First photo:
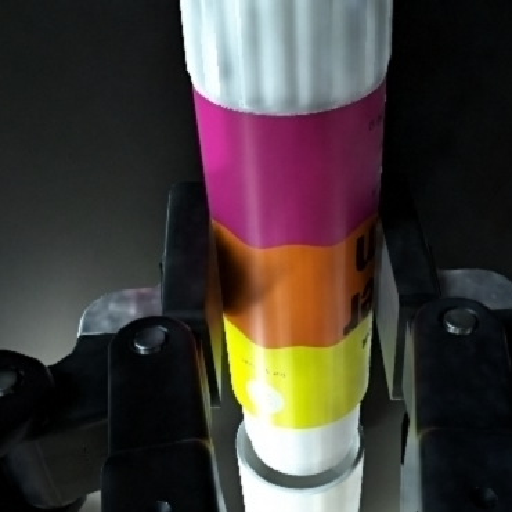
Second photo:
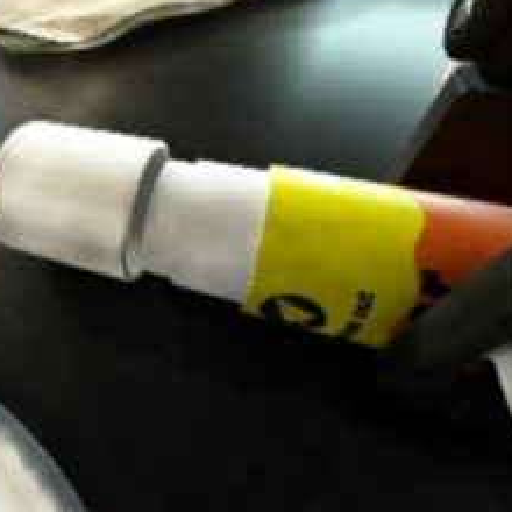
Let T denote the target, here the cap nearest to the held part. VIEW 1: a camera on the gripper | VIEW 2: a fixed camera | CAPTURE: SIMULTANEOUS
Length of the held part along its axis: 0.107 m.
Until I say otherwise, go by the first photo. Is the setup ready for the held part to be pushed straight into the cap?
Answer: Yes. It's lined up and straight, so guide it straight in.
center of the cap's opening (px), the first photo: [300, 438]
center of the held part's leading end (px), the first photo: [302, 434]
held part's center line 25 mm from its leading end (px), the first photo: [299, 360]
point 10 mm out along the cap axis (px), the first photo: [299, 412]
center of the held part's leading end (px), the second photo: [157, 214]
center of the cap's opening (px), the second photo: [149, 211]
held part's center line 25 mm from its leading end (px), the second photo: [279, 242]
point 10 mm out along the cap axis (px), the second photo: [195, 221]
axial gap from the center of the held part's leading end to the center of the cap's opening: 2.0 mm
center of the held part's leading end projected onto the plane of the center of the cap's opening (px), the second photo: [148, 212]
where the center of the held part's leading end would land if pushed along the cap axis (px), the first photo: [302, 439]
